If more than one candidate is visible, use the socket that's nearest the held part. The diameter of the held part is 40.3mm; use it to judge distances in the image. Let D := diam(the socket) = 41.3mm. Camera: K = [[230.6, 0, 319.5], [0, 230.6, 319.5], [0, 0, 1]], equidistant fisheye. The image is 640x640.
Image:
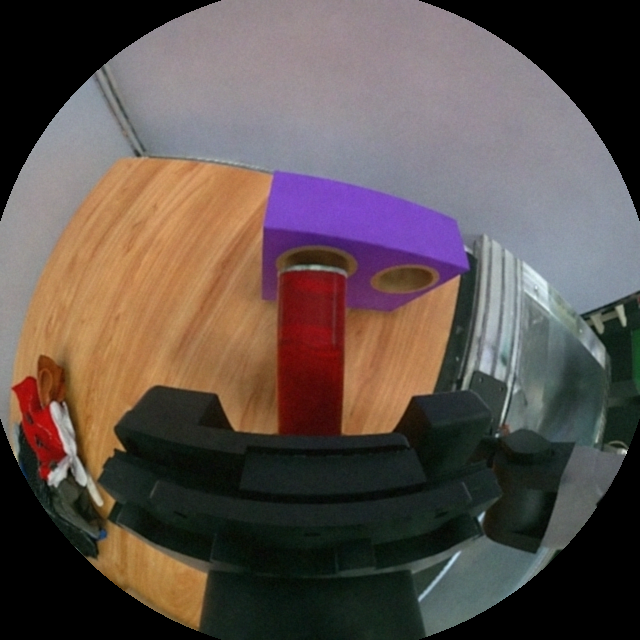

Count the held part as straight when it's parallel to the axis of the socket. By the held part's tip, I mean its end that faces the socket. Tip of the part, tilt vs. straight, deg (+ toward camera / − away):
13°

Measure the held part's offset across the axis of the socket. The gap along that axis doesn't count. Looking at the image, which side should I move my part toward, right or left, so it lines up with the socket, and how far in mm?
Right, 2.3 mm

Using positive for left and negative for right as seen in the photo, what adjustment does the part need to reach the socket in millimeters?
-2.3 mm

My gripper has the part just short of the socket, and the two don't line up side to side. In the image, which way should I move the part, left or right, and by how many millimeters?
Right, 2.3 mm

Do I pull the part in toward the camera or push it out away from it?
Push it out away from the camera, 5.0 mm.

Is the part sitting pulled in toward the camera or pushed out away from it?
Pulled in toward the camera, 5.0 mm.

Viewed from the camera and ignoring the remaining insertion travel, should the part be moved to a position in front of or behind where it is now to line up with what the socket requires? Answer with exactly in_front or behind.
behind
